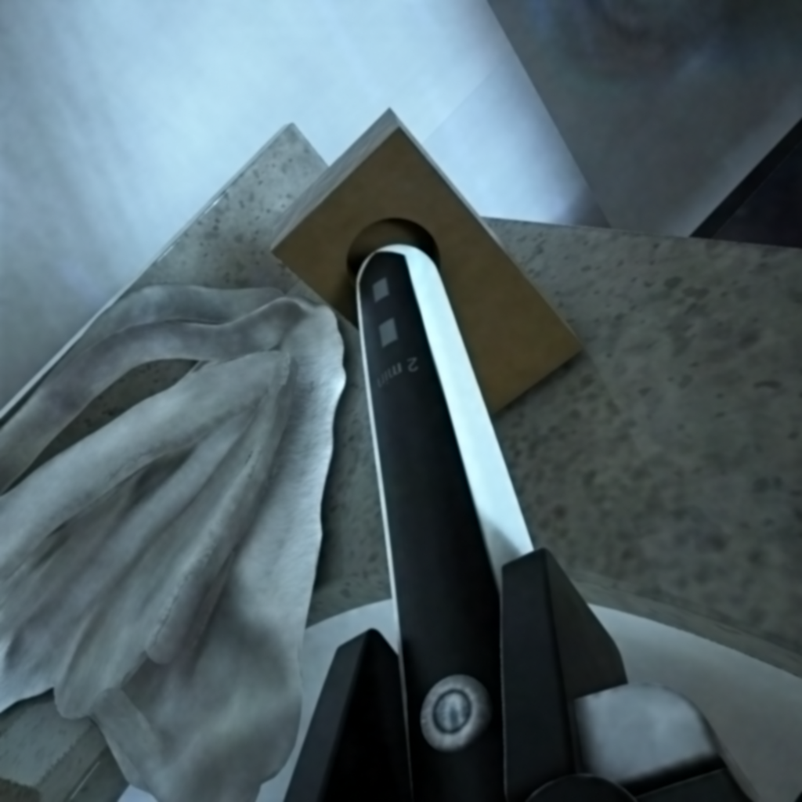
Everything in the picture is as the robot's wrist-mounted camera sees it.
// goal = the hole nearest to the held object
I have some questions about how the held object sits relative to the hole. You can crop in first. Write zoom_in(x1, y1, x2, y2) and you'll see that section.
zoom_in(210, 130, 560, 480)
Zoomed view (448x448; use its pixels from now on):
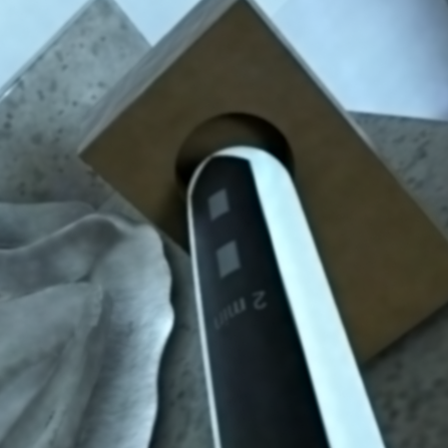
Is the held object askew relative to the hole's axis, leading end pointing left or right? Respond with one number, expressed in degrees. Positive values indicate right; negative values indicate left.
1
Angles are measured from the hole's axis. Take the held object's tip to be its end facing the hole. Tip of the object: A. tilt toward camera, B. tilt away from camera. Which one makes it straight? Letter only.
B
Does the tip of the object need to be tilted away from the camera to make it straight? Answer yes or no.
yes
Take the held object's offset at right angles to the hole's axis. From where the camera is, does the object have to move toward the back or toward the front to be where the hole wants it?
front
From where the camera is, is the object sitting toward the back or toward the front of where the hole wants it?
back
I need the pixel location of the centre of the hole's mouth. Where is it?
(235, 171)
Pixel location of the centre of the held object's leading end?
(239, 190)
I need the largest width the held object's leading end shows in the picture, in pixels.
101
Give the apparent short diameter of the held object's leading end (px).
89
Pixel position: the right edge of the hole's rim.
(294, 155)
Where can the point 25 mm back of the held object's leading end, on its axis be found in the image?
(253, 253)
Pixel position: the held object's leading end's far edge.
(250, 232)
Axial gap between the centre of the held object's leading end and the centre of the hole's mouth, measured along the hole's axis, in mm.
6.9 mm
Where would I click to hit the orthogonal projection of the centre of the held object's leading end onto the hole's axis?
(238, 184)
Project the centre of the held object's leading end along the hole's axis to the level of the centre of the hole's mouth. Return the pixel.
(236, 178)
